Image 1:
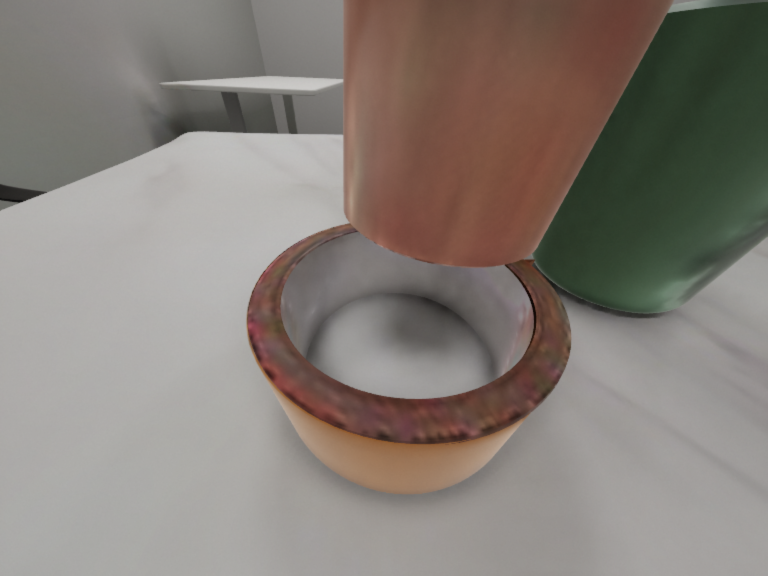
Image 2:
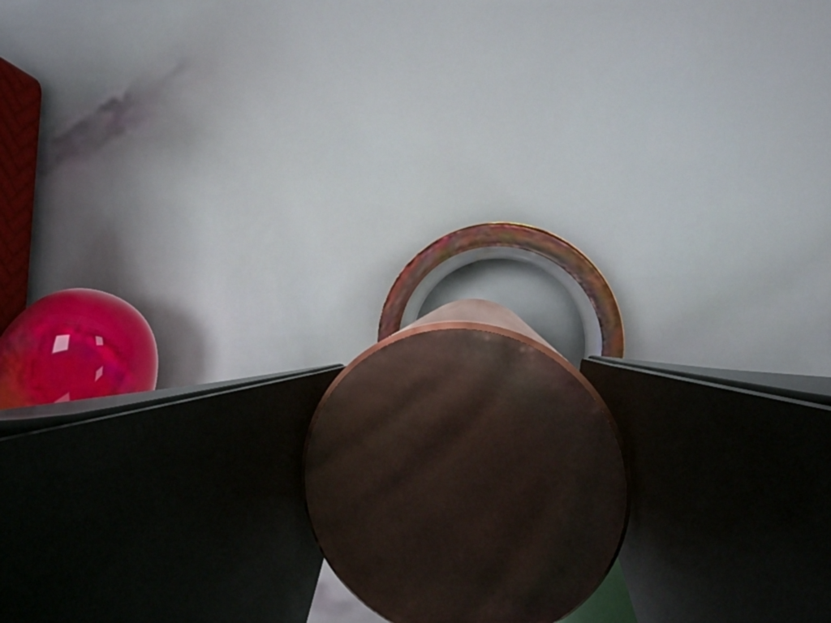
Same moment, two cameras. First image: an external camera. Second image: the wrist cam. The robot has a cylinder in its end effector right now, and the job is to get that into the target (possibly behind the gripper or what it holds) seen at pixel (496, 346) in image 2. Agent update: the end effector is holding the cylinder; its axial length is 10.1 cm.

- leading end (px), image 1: (438, 215)
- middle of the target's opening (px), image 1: (406, 284)
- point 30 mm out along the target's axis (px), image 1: (417, 191)
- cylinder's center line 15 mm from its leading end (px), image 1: (456, 141)
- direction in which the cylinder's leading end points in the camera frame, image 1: [-0.10, 0.76, 0.64]
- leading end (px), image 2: (472, 363)
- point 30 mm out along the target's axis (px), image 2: (497, 351)
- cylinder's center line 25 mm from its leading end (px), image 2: (470, 377)
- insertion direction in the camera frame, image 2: [0.15, 0.02, 0.99]
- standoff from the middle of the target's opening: 27.6 mm
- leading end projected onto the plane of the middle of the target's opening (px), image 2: (475, 357)
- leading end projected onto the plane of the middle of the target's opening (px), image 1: (422, 301)
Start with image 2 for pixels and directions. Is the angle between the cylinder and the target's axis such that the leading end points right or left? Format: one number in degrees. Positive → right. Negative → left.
-0.8
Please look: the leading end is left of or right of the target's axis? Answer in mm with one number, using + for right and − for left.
-8.0
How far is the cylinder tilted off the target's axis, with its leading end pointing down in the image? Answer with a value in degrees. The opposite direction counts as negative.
-3.8
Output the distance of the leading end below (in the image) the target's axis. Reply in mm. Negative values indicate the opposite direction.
4.1
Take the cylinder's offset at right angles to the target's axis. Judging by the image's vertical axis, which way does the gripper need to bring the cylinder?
Up
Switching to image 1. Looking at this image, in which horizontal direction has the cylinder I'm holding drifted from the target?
To the right.
